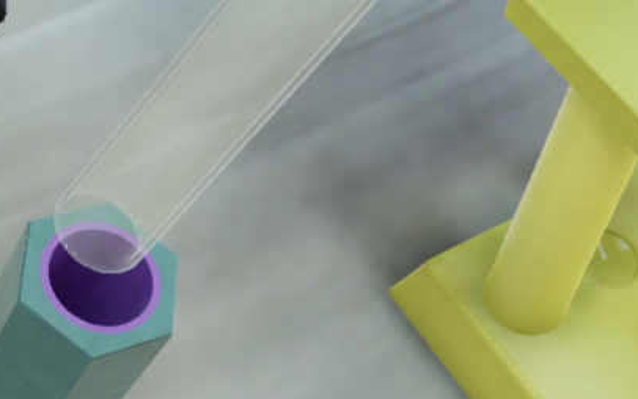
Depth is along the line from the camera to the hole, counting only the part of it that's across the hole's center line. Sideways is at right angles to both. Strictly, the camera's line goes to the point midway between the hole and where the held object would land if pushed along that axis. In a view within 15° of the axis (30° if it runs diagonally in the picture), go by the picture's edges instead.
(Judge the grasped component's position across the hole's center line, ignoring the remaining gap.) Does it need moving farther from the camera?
No.
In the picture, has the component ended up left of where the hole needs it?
Yes
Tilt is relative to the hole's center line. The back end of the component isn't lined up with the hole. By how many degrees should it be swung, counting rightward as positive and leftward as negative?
-6°
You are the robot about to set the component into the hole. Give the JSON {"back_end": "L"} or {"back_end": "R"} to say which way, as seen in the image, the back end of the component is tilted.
{"back_end": "R"}
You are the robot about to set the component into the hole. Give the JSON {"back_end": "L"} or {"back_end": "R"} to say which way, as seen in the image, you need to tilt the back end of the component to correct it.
{"back_end": "L"}
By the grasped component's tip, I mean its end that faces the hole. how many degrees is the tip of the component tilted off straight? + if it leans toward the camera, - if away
+9°
